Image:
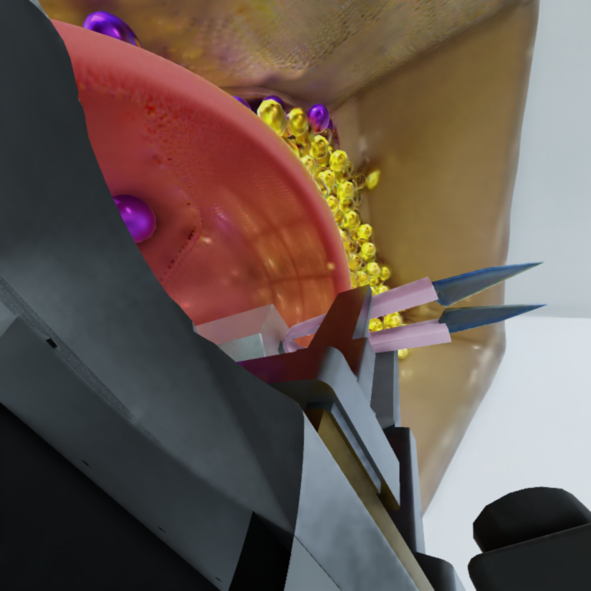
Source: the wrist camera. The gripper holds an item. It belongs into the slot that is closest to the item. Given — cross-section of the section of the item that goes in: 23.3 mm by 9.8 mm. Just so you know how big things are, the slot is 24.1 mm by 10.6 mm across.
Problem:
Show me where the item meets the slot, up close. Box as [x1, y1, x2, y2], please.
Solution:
[240, 240, 470, 470]
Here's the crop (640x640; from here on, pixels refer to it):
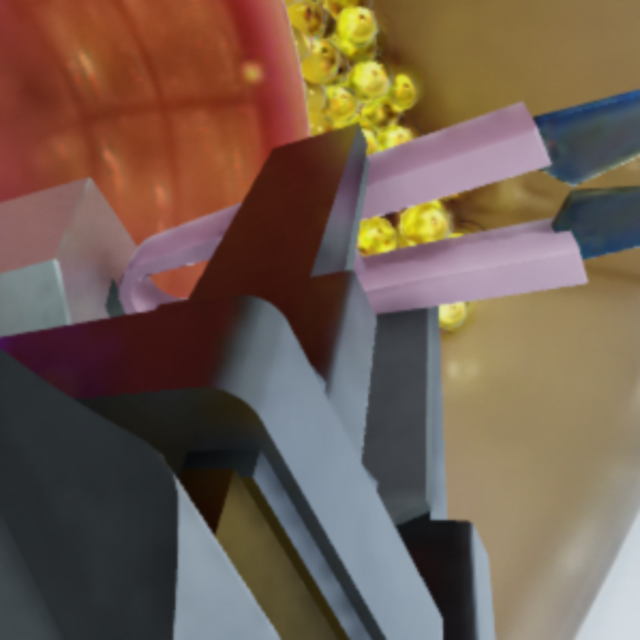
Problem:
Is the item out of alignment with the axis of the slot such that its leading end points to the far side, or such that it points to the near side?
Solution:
far side
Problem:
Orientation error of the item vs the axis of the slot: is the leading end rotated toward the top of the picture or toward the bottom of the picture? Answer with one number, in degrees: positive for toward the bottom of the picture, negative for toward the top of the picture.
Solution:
-1
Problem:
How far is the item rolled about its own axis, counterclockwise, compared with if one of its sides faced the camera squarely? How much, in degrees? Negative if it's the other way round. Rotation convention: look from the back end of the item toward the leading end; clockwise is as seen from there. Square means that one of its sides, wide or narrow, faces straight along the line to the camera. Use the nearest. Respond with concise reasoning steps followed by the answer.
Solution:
Across its leading end, its midline runs from [119, 277] to [142, 315]
Square to the camera, that would run from [125, 272] to [136, 321]
So it's rolled about 32° counterclockwise
Answer: 32
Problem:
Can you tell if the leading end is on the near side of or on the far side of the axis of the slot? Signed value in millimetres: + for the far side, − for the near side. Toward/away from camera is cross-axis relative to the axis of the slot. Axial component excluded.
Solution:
1.6
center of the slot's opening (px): [129, 341]
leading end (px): [131, 296]
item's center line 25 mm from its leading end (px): [242, 269]
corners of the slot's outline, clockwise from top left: [112, 276], [151, 371], [147, 407], [105, 306]
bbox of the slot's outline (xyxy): [105, 276, 151, 407]
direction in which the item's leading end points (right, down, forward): [-0.84, 0.30, 0.44]
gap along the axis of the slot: 1.9 mm
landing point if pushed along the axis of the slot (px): [122, 298]
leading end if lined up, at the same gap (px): [138, 339]
